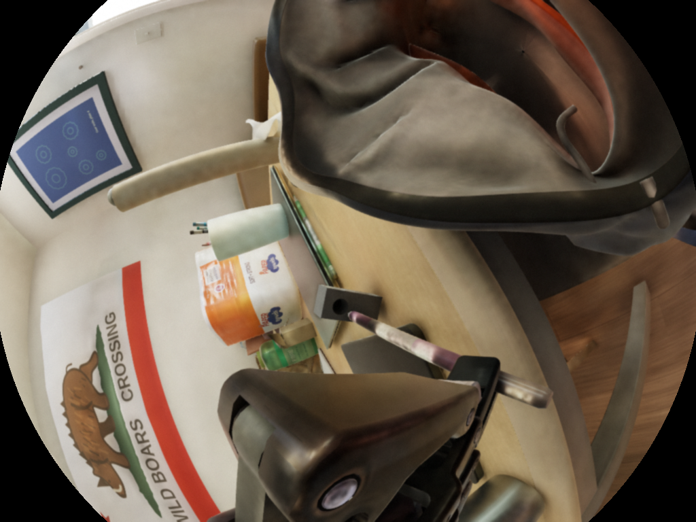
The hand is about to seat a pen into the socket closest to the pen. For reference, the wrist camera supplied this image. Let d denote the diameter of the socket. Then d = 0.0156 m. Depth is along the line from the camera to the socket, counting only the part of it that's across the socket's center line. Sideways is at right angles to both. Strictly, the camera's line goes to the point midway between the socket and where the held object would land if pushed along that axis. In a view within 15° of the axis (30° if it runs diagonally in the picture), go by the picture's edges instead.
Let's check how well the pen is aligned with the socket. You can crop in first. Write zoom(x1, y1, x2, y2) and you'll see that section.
zoom(290, 270, 390, 370)
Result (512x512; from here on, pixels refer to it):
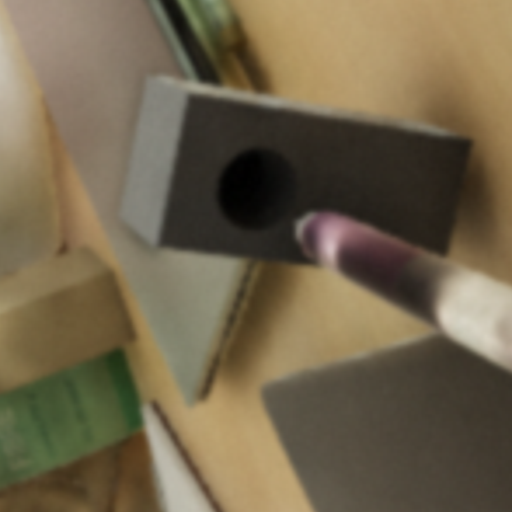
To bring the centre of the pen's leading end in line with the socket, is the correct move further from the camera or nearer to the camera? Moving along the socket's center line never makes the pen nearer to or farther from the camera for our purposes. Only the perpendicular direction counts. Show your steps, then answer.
Leading end at (296, 222), socket at (257, 189)
Gap along the axis ≈ 0.2 mm
Pushed straight in, it lands at (295, 222)
Its miss has a component of 49.2 px further from the camera
Scale that way ≈ 4.84 px/mm
Offset = 49.2 / 4.84 = 10.2 mm
So: nearer
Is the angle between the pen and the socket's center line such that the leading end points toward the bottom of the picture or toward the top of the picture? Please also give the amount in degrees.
down, 1°
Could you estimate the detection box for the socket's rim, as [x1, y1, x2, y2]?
[217, 147, 296, 231]
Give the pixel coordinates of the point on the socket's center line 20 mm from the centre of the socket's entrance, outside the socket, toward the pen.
(302, 214)
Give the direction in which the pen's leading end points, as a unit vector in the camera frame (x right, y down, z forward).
[-0.43, -0.03, 0.90]
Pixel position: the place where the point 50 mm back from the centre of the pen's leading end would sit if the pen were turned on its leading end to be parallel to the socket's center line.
(429, 297)
